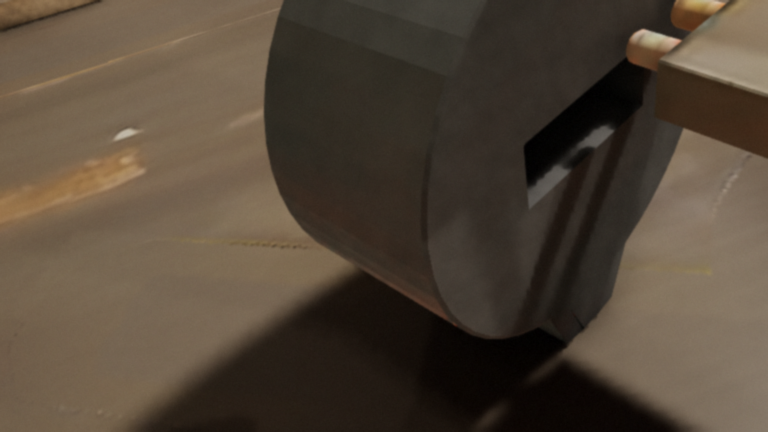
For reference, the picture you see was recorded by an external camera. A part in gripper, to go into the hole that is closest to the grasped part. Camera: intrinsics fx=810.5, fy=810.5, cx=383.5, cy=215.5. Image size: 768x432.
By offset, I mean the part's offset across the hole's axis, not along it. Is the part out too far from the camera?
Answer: Yes
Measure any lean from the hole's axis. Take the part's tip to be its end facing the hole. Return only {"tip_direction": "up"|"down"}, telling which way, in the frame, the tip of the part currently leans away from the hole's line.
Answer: {"tip_direction": "up"}
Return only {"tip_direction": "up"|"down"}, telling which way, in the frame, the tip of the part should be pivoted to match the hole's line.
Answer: {"tip_direction": "down"}
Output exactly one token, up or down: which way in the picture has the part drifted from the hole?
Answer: up
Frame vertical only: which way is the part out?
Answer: Toward the top
